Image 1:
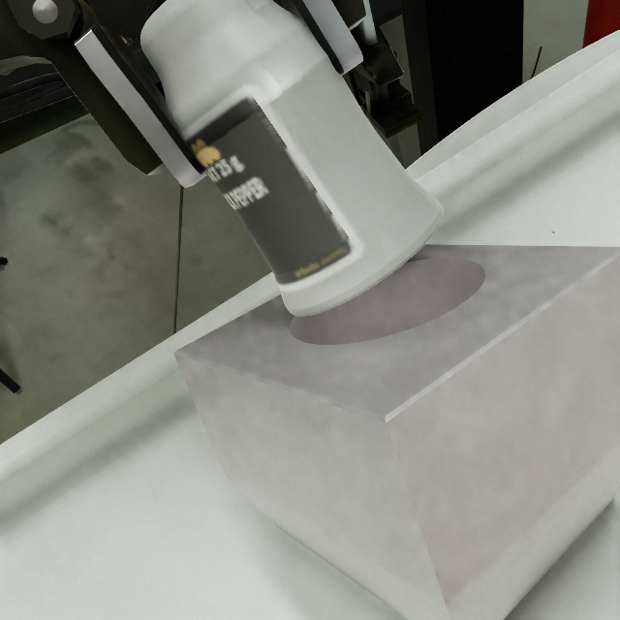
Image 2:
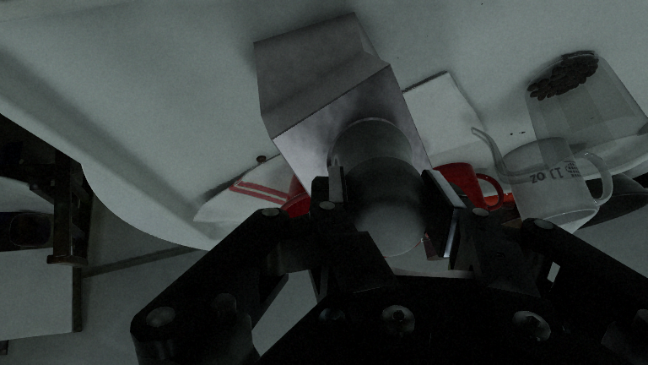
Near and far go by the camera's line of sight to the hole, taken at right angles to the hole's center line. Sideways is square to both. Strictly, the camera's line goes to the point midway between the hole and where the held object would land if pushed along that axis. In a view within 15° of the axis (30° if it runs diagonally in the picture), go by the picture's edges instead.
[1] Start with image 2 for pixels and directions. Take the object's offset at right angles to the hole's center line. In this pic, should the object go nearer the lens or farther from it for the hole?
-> Farther

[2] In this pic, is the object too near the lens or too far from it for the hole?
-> Too near

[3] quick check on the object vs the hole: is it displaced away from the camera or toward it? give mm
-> toward the camera, 3.9 mm

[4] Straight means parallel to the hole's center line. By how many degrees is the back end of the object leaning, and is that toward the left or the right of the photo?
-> 11°, toward the left.

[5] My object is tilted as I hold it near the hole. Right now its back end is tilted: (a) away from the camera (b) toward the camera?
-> b

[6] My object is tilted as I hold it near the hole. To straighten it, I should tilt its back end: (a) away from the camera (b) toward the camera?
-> a

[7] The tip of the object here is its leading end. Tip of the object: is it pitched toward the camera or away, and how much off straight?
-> Away, 12°
